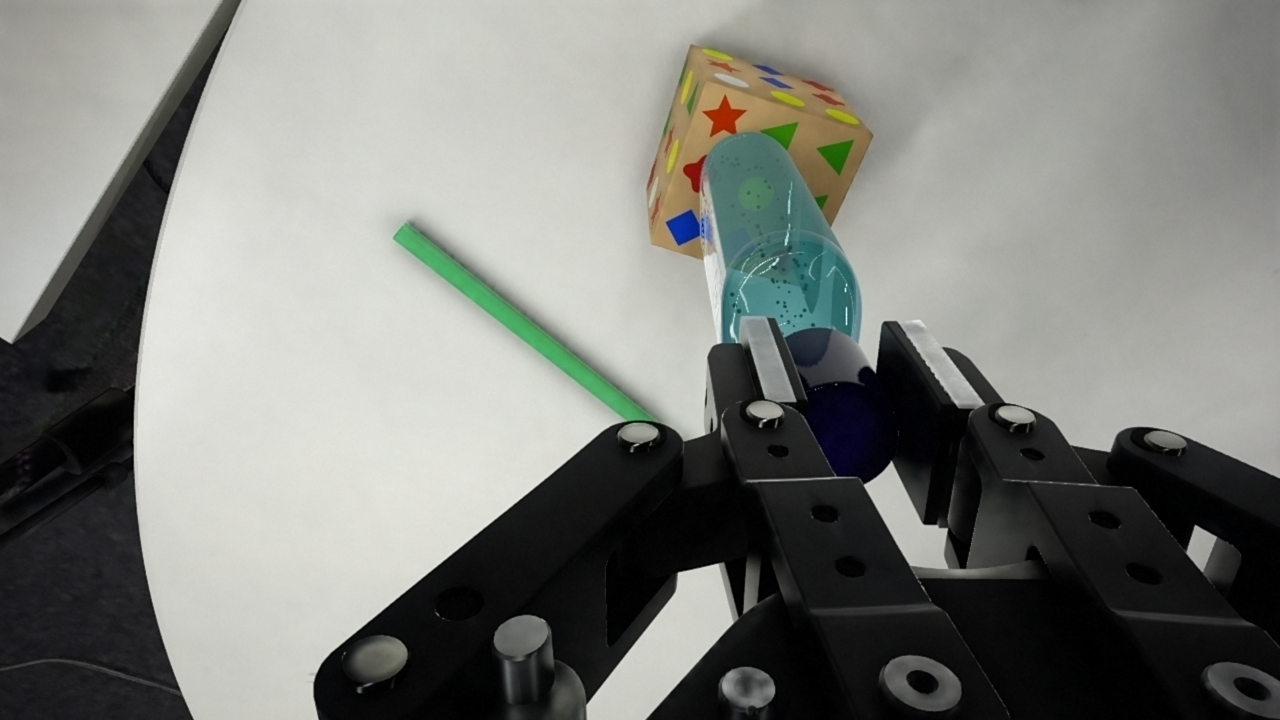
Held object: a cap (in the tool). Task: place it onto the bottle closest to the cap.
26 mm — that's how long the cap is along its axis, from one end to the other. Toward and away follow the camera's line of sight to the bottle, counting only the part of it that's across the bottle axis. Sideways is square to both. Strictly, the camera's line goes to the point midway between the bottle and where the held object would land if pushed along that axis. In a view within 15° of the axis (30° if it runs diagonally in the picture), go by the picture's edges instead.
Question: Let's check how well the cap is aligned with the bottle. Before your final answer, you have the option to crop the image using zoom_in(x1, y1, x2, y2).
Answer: zoom_in(690, 240, 970, 520)
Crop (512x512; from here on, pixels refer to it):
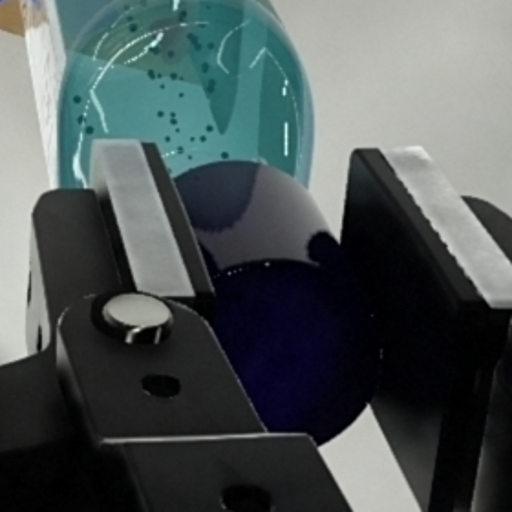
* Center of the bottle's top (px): [196, 211]
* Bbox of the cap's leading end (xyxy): [129, 158, 326, 335]
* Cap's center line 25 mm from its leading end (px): [265, 359]
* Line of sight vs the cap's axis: 27.2°
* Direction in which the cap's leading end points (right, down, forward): [0.04, -0.42, 0.91]
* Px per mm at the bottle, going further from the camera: 7.1
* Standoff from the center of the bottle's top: 9.4 mm
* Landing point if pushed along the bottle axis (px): [213, 207]
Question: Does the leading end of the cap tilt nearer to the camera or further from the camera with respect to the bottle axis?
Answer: Further
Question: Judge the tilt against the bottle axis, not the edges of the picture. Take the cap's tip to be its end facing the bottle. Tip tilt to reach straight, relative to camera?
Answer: 6.9° toward the camera.
